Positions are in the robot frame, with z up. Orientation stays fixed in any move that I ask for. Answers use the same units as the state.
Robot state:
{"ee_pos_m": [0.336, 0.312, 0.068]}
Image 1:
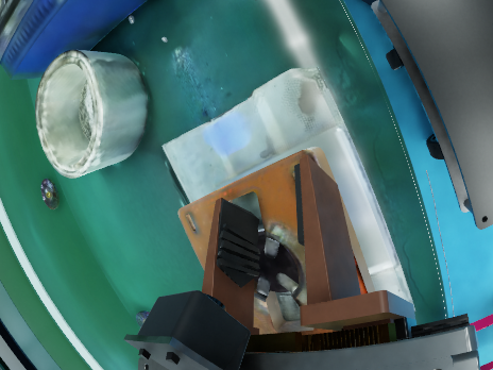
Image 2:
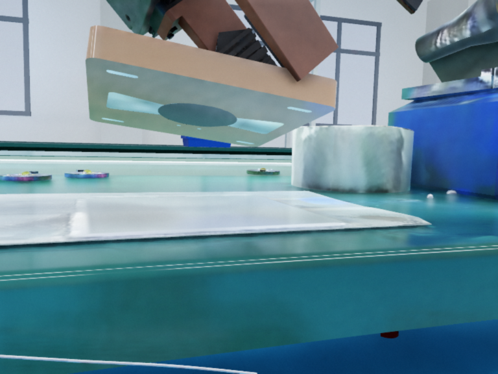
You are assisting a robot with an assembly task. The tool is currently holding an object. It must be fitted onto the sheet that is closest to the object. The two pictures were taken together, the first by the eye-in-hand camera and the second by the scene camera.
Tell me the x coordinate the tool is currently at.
0.336 m

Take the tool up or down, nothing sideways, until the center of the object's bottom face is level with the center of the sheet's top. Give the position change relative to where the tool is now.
[0.000, 0.000, -0.048]
